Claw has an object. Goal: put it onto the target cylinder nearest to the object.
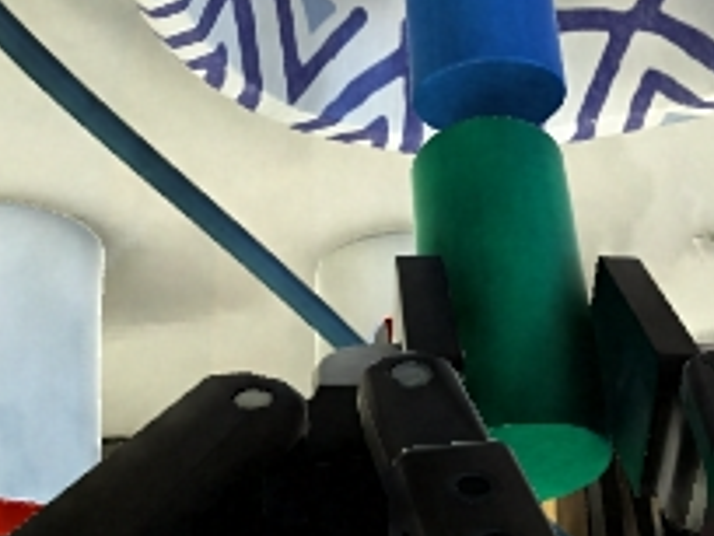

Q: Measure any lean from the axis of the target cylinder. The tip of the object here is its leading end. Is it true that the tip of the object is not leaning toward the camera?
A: Yes
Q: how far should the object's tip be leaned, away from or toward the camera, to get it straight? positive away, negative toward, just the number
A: -15°
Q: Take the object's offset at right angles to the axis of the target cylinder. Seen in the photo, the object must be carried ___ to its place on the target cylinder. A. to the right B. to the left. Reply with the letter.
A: A
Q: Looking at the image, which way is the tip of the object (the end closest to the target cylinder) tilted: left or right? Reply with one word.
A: left
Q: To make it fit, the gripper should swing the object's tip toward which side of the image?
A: Right
